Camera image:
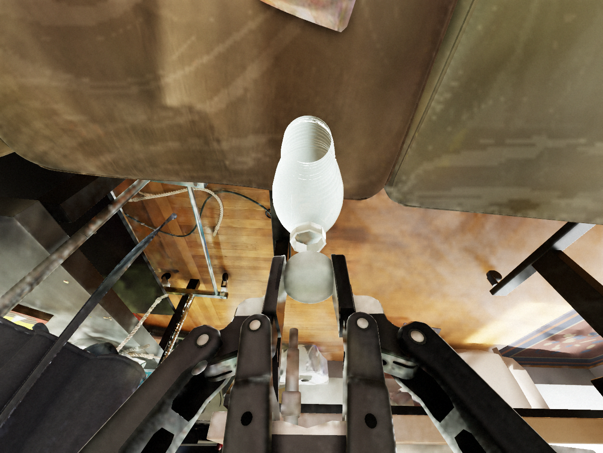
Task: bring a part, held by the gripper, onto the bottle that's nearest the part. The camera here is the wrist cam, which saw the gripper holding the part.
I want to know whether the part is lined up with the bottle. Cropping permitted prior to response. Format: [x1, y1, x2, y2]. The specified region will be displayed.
[270, 200, 380, 310]
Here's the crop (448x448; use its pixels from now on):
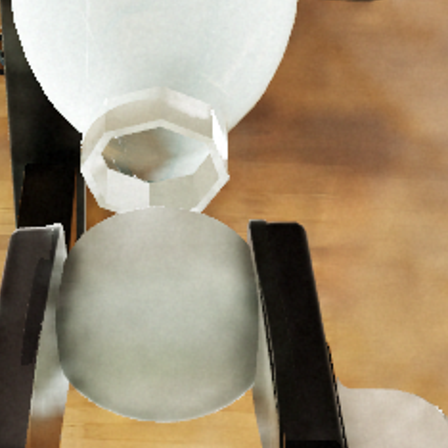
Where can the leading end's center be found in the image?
[161, 289]
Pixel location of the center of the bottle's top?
[154, 174]
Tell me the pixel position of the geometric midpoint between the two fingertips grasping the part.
[160, 273]
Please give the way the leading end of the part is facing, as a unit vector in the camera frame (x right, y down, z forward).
[0.04, -0.48, 0.88]
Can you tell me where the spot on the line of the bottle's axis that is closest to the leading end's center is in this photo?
[156, 297]
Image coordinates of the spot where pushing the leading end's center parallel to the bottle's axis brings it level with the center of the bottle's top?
[158, 167]
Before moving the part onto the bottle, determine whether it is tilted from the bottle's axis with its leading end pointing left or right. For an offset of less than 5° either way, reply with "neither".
neither
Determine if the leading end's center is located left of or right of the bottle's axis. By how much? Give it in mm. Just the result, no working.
Right, 0.7 mm
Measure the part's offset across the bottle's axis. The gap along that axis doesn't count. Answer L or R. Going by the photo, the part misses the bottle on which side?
R
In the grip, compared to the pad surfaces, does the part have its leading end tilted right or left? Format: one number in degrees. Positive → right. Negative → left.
0
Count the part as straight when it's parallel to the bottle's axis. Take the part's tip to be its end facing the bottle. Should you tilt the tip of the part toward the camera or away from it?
toward
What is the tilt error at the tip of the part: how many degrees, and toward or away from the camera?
13° away from the camera
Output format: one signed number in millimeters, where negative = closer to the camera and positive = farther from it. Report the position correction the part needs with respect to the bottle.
1.7
